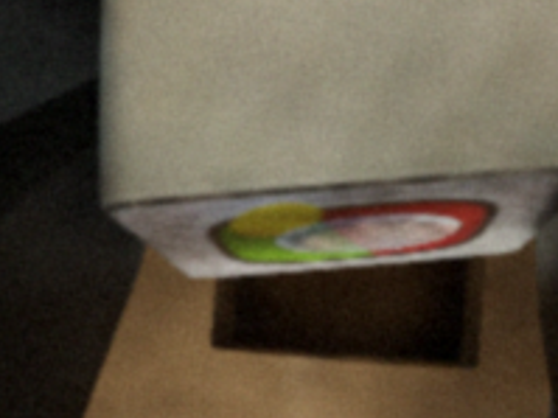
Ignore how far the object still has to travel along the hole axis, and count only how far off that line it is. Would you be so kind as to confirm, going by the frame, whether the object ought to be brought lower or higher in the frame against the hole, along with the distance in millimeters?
Lower, 10.7 mm

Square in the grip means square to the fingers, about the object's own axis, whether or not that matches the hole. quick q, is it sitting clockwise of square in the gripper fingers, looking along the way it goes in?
no

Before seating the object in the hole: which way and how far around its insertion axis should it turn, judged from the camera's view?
clockwise 9°

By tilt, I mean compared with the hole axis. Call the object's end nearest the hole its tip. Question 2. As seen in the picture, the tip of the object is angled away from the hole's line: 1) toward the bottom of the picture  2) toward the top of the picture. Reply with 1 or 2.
1

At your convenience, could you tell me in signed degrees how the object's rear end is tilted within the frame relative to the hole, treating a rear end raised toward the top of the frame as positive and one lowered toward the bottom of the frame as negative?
+5°

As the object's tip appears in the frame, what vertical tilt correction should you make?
Tip tilted up
